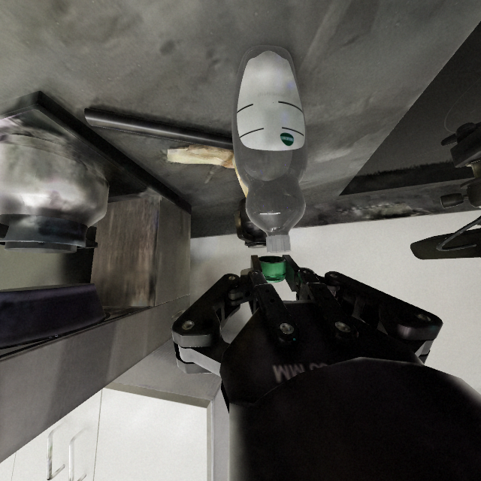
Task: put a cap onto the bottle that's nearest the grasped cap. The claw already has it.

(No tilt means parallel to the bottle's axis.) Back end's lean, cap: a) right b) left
b

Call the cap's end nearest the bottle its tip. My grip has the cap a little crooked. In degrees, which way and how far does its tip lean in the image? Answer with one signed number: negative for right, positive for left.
-4°

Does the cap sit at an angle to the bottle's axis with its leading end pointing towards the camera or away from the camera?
Towards
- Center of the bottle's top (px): [279, 251]
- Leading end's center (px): [270, 259]
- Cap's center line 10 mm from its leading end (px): [270, 268]
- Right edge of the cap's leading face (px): [286, 259]
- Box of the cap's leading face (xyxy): [256, 255, 285, 263]
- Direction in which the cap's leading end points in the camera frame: [-0.03, -0.99, -0.14]
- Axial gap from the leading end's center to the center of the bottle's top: 6.9 mm
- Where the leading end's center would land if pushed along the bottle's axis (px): [270, 252]
